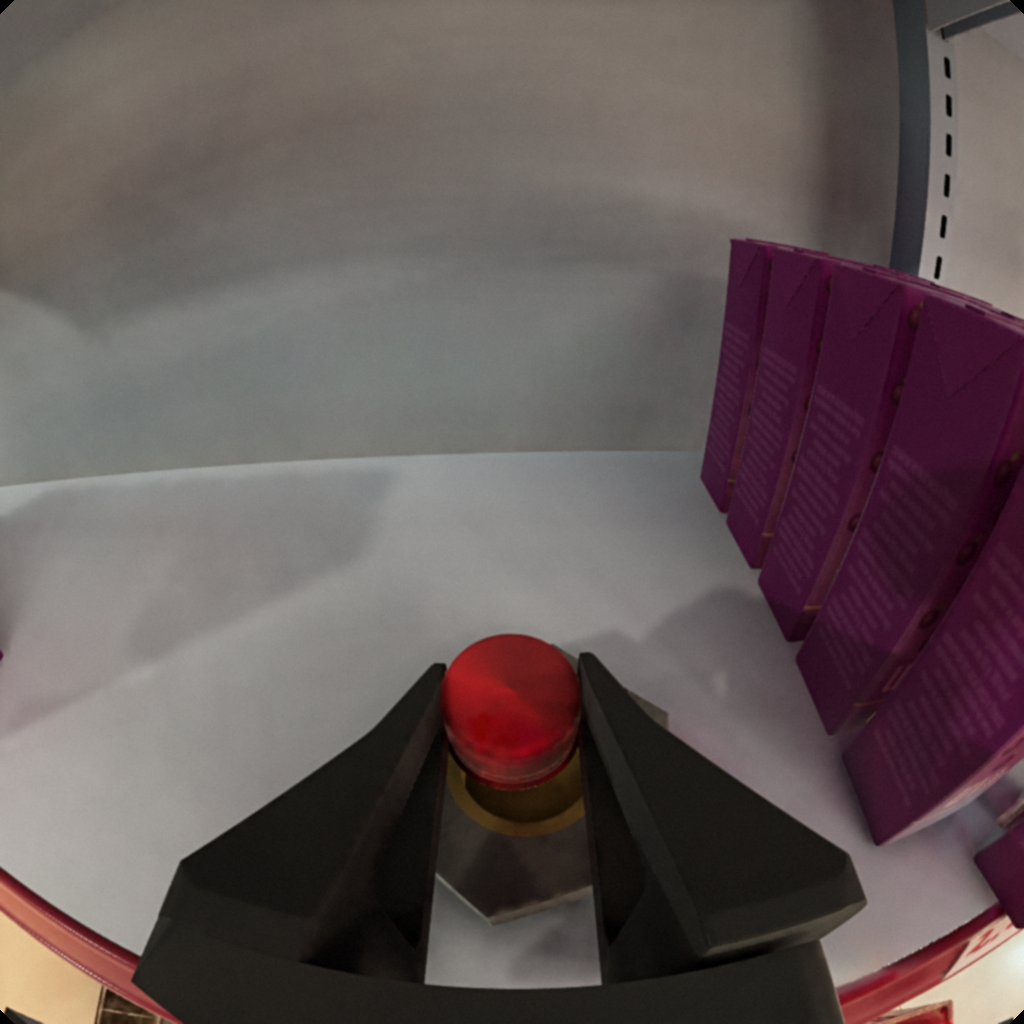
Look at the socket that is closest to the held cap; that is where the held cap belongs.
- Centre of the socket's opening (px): (526, 762)
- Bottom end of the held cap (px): (512, 727)
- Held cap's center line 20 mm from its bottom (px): (511, 692)
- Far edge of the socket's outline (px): (523, 708)
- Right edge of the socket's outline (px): (591, 758)
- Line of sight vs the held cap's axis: 22°
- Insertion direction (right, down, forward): [0.03, 0.82, 0.57]
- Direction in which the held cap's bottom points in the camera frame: [0.02, 0.73, 0.69]
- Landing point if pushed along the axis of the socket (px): (514, 762)
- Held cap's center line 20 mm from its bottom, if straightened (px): (510, 679)
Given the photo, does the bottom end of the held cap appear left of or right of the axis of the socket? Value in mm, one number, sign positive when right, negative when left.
-3.1
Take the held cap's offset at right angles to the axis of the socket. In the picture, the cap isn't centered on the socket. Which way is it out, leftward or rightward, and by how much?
Leftward, 3.1 mm
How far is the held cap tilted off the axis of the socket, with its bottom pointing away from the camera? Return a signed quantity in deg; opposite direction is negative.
9
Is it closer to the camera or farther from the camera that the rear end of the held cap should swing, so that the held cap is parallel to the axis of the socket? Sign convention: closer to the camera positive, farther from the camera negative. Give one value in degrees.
-9
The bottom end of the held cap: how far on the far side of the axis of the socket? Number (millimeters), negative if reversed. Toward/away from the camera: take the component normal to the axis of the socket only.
0.0
